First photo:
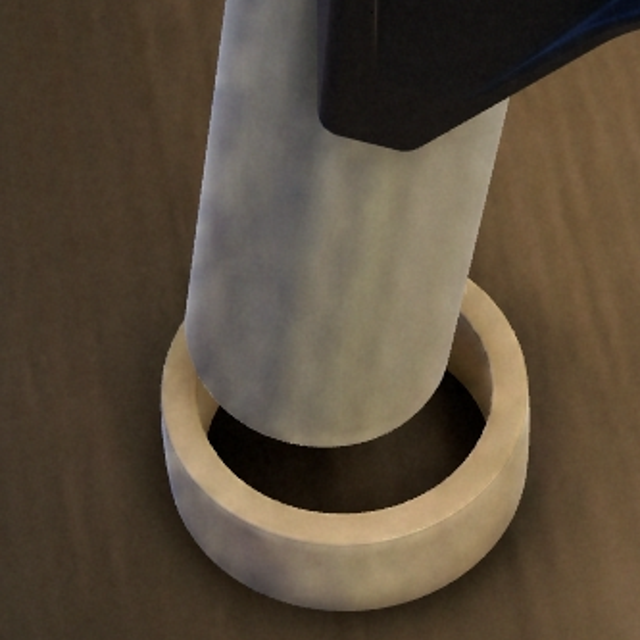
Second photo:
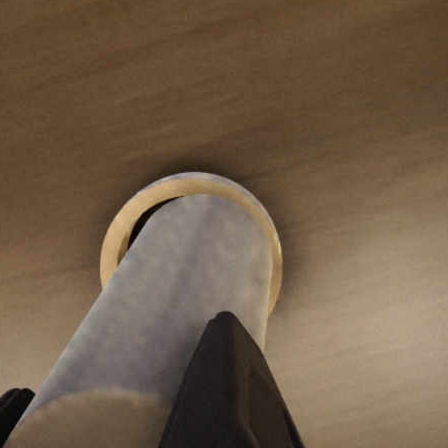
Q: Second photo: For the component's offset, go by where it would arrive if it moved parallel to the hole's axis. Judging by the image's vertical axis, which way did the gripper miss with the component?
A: Up

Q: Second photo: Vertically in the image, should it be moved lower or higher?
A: Lower

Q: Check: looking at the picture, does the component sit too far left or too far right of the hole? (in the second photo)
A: Too far right

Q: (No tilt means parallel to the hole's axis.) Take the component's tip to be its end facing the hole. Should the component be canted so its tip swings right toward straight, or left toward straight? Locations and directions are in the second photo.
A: Left

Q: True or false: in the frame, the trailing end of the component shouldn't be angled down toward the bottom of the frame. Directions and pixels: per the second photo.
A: True

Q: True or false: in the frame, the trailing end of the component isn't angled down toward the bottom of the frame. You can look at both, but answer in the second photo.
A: False

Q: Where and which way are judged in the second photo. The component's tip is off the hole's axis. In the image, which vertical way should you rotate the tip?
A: Down
